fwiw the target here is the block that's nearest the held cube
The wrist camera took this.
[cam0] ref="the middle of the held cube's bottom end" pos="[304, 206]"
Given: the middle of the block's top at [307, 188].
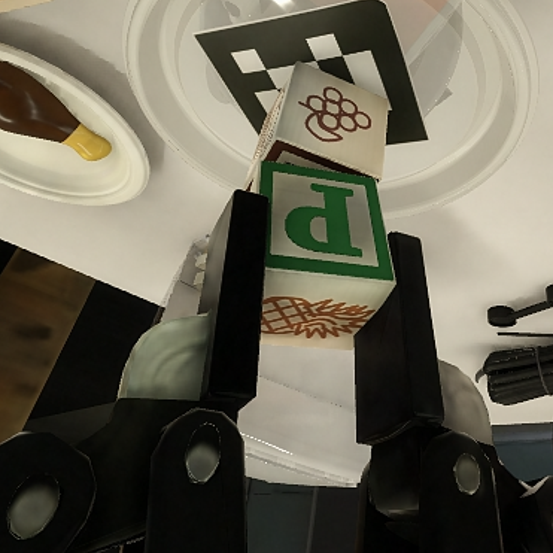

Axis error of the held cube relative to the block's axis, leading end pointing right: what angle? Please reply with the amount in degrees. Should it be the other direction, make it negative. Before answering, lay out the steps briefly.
Leading end at [304, 206]
20 mm back along its center line: [306, 275]
If it were straight, that would be at [288, 280]
The difference has a component of 16.0 px right
At about 4.38 px/mm, that's 16.0 / 4.38 = 3.7 mm
Its rear end leans asin(3.7 / 20) = 11° that way, so its leading end points left
Final answer: -11
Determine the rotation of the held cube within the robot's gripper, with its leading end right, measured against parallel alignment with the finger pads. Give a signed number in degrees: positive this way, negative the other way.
0
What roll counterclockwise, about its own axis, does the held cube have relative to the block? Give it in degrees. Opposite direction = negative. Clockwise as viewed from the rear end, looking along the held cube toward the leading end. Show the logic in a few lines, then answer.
Across its leading end, its midline runs from [247, 198] to [358, 214]
Matched to the block, that would run from [249, 193] to [355, 219]
So it's rolled about 8° counterclockwise
Final answer: 8
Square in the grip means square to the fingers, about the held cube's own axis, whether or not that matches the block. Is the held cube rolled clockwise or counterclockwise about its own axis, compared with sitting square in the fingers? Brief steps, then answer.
Across its leading end, its midline runs from [247, 198] to [358, 214]
Square in the fingers, that would run from [249, 193] to [354, 219]
So it's rolled about 9° counterclockwise
Final answer: counterclockwise
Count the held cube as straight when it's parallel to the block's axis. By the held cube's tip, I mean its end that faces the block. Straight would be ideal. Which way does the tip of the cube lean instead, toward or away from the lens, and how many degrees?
Away from the lens, 10°
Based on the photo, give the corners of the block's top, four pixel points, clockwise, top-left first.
[274, 136], [384, 180], [334, 229], [239, 195]
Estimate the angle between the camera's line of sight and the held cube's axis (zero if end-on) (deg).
50 degrees
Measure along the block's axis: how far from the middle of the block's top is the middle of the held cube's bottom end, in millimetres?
5.6 mm
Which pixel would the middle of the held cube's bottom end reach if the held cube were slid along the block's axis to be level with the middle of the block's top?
[308, 188]
